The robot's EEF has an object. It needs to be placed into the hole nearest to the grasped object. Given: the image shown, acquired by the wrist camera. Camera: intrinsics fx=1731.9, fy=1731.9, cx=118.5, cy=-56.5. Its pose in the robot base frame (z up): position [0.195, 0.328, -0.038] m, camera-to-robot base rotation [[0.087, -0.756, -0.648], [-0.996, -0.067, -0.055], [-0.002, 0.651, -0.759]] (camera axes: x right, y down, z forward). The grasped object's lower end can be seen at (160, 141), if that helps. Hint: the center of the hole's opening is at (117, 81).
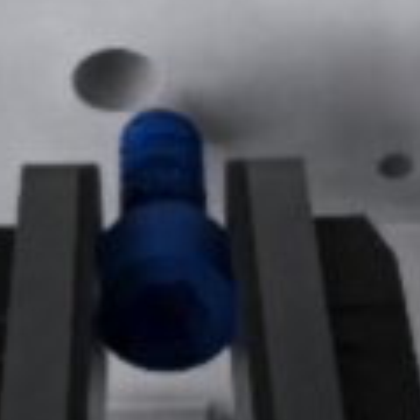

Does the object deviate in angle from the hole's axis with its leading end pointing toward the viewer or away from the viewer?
away
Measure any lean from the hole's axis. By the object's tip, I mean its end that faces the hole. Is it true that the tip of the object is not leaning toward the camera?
Yes
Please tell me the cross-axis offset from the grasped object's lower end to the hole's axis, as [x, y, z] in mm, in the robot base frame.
[3.7, 4.7, 0.0]
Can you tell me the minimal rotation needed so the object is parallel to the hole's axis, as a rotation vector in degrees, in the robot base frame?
[1, -15, 0]
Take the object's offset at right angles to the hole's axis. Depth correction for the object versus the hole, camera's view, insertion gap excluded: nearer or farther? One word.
nearer
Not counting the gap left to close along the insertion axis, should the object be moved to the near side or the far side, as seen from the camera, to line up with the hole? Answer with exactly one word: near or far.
near
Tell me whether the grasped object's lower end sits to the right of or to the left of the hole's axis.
right
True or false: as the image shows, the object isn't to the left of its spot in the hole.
True
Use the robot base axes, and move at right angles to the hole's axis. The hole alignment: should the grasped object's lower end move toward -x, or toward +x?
+x
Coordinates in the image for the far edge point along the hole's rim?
(118, 112)
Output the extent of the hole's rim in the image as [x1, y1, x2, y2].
[73, 50, 161, 112]
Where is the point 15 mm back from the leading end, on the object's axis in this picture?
(164, 227)
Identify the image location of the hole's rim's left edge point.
(73, 82)
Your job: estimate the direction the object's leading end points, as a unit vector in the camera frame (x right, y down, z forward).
[0.00, -0.43, 0.90]
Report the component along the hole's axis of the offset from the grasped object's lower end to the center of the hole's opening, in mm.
4.4
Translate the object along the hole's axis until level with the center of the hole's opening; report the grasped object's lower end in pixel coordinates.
(160, 110)
